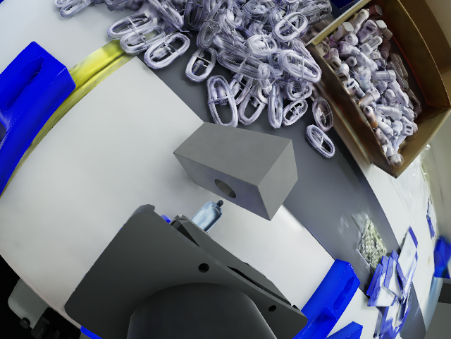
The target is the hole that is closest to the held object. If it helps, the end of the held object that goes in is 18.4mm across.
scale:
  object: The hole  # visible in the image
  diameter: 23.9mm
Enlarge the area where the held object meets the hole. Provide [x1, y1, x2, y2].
[180, 140, 280, 240]
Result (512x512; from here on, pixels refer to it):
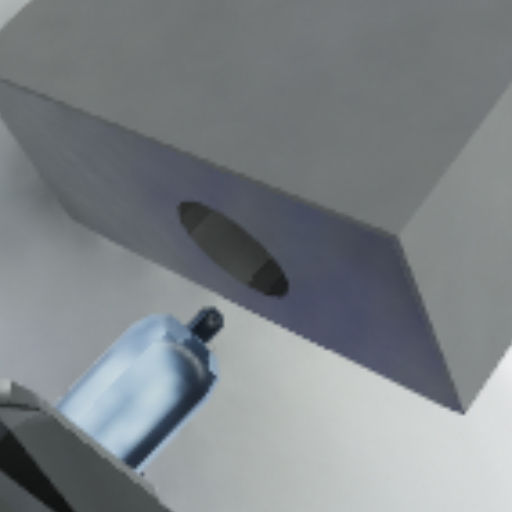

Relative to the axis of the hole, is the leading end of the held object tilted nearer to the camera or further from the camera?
Nearer

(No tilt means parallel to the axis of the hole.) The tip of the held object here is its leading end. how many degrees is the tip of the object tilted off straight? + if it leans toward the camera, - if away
+13°

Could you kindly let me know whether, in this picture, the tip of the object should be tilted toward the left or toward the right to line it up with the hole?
The tip should be tilted toward the left.

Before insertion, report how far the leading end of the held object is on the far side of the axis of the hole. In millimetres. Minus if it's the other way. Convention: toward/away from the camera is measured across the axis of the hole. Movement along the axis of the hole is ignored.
2

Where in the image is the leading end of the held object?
(218, 311)

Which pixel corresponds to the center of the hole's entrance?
(232, 250)

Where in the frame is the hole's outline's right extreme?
(287, 295)

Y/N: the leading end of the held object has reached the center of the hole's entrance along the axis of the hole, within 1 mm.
No

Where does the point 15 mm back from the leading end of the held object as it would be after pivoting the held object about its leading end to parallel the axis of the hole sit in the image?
(163, 377)

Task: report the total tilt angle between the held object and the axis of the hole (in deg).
14
